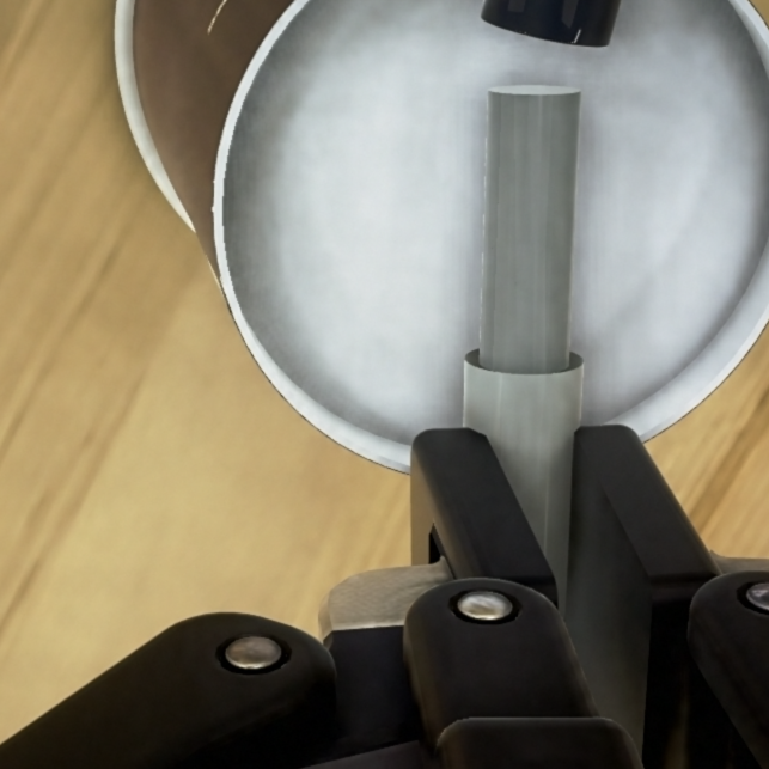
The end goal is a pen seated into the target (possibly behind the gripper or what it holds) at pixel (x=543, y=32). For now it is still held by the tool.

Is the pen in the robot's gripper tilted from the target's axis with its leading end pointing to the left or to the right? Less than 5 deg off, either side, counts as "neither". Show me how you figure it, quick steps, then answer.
Leading end at (534, 89)
30 mm back along its center line: (522, 391)
If it were straight, that would be at (462, 379)
The difference has a component of 60.7 px to the right
At about 9.91 px/mm, that's 60.7 / 9.91 = 6.1 mm
Its tail end leans asin(6.1 / 30) = 12° that way, so its leading end points to the left
Final answer: left
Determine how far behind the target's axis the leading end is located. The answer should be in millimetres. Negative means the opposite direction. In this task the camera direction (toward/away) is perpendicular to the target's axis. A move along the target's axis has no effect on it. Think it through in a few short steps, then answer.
Leading end at (534, 89), target at (543, 32)
Gap along the axis ≈ 5.6 mm
Pushed straight in, it lands at (548, 31)
Its miss has a component of 2.1 px away from the viewer
Scale that way ≈ 1.11 px/mm
Offset = 2.1 / 1.11 = 1.9 mm
Final answer: 1.9
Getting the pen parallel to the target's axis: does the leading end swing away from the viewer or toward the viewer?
toward
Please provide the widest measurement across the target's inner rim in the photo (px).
111 px
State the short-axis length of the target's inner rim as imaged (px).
12 px
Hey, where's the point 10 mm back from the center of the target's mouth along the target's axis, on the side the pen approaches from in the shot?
(518, 137)
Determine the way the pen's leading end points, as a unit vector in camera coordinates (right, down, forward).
[-0.01, -0.96, -0.29]
